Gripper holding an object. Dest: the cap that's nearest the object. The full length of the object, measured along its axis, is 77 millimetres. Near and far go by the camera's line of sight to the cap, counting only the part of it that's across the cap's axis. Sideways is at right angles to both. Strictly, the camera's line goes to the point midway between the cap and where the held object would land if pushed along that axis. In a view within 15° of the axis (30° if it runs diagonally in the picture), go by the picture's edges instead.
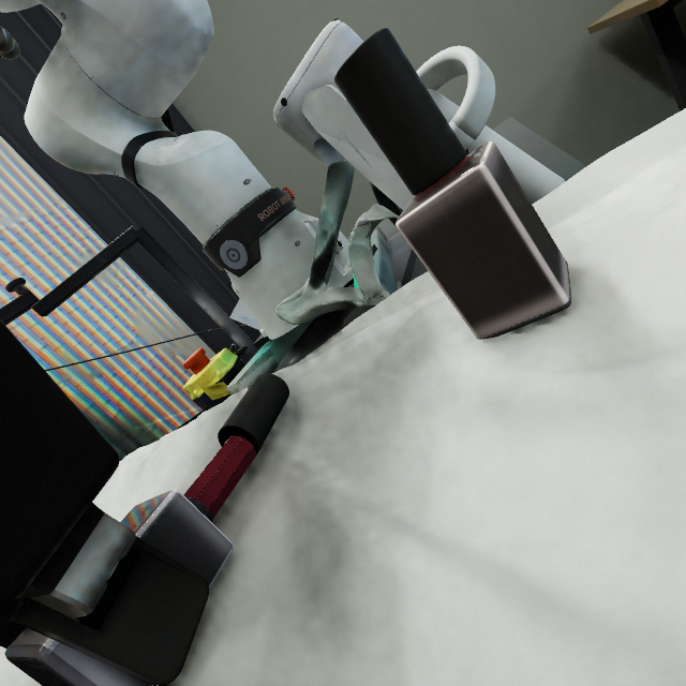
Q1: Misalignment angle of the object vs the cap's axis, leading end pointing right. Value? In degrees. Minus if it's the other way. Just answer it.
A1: 5
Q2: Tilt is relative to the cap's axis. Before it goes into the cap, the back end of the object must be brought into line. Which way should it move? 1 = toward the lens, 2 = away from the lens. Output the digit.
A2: 1
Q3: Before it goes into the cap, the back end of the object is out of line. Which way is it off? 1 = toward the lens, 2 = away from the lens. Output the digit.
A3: 2
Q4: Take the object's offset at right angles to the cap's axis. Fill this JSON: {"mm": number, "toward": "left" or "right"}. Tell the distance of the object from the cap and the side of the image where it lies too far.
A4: {"mm": 2, "toward": "right"}
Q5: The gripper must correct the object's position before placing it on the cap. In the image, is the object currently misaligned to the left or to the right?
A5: To the right
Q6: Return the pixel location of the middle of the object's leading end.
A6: (241, 448)
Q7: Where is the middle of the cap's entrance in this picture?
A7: (238, 442)
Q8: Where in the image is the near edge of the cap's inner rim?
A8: (244, 431)
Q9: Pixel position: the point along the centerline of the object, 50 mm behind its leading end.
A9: (146, 575)
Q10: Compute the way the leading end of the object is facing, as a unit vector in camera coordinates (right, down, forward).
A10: [0.33, -0.50, 0.80]
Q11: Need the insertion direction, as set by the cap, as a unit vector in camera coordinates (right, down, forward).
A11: [0.22, -0.50, 0.84]
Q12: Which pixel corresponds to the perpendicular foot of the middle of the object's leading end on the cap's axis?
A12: (236, 445)
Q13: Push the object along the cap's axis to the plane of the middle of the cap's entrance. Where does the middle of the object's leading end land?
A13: (243, 445)
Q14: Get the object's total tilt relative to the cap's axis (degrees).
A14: 6°
